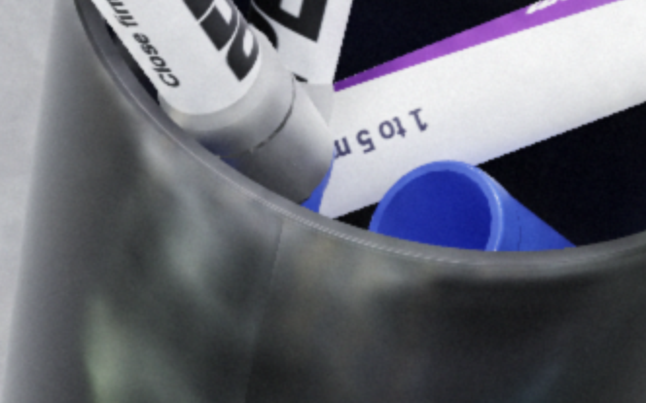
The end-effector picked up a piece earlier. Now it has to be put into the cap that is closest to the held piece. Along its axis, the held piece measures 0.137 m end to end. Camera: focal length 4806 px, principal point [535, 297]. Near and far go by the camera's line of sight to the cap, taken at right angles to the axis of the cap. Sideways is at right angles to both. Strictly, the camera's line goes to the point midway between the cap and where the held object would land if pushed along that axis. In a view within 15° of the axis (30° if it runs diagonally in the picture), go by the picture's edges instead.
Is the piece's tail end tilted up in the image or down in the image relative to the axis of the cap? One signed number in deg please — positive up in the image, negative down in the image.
12

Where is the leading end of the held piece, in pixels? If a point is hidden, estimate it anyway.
[301, 196]

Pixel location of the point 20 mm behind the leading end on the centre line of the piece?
[233, 99]

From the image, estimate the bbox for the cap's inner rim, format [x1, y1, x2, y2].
[376, 170, 491, 293]

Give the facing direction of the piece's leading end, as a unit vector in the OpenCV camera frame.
[0.31, 0.48, 0.82]

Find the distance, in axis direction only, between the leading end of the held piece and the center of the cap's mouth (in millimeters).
23.5

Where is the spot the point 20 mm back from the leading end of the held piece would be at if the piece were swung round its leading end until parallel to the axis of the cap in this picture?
[206, 130]

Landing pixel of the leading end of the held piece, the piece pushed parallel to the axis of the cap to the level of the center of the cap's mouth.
[405, 268]
